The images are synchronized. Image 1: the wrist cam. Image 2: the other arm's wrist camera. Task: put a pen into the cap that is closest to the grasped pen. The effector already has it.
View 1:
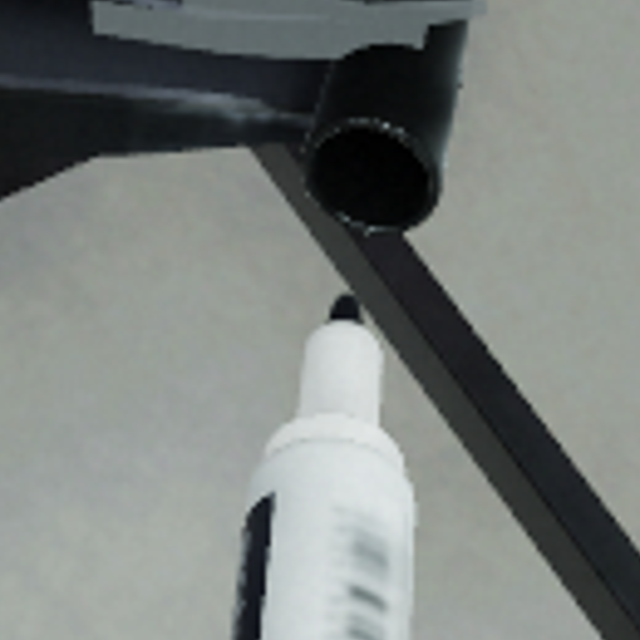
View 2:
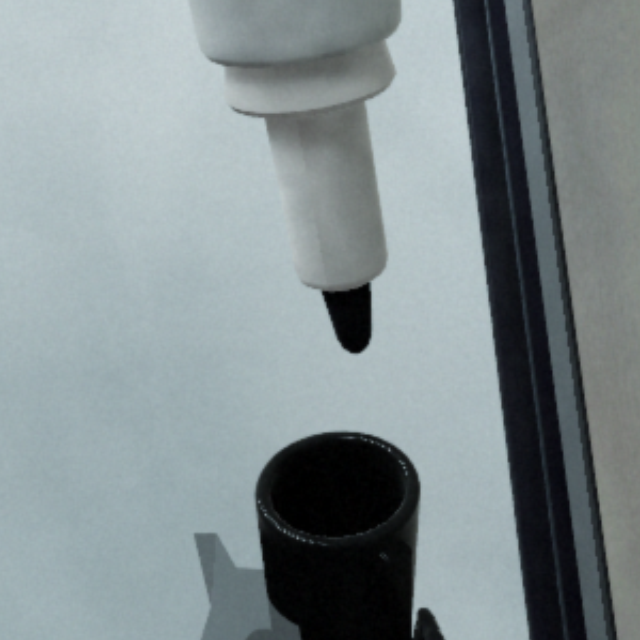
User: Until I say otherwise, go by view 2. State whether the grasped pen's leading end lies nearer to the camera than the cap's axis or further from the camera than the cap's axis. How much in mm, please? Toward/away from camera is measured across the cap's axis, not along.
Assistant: 0 mm

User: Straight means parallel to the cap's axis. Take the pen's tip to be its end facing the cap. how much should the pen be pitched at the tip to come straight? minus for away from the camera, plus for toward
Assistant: -6°

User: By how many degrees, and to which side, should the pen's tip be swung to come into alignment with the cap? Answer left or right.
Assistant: 8 degrees, left
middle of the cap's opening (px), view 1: [370, 180]
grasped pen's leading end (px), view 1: [347, 297]
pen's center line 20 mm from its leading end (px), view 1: [336, 444]
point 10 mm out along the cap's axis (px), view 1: [352, 255]
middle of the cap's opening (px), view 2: [337, 483]
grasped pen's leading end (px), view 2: [357, 351]
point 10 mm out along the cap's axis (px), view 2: [336, 391]
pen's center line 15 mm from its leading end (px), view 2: [327, 182]
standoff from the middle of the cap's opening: 14 mm
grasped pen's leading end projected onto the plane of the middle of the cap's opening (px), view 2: [358, 479]
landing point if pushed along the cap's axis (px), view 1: [371, 195]

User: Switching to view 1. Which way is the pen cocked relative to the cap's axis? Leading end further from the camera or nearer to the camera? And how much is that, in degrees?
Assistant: 8° further
